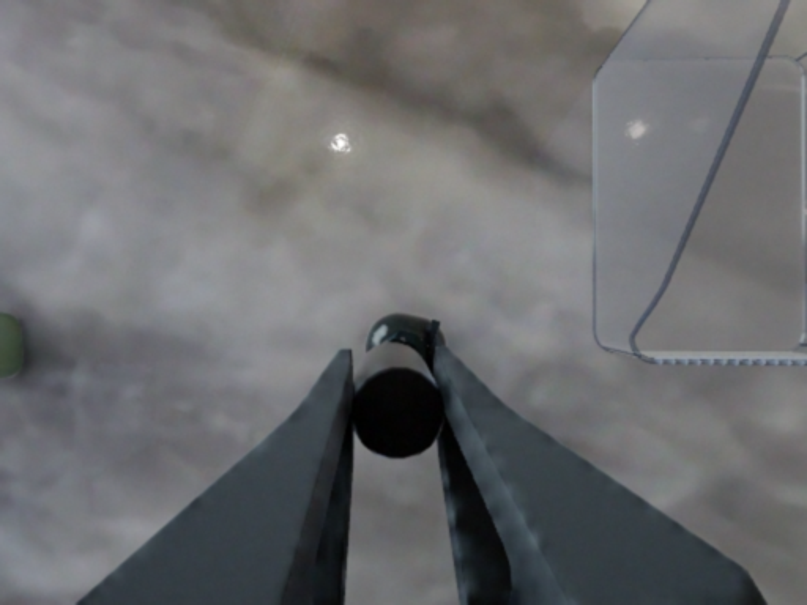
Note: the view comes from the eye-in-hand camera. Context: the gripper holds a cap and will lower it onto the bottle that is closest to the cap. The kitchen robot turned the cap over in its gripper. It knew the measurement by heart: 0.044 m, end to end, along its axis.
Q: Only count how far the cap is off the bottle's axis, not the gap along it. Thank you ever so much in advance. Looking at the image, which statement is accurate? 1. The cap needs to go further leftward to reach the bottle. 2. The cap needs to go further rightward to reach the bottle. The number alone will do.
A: 2

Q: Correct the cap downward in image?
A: No

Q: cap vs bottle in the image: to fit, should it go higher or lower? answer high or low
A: high

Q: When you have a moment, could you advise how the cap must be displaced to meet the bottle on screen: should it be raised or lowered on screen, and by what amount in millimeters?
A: Raised, 3.0 mm

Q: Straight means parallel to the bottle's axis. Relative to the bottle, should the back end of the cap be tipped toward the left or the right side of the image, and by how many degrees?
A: Toward the left side, 6 degrees
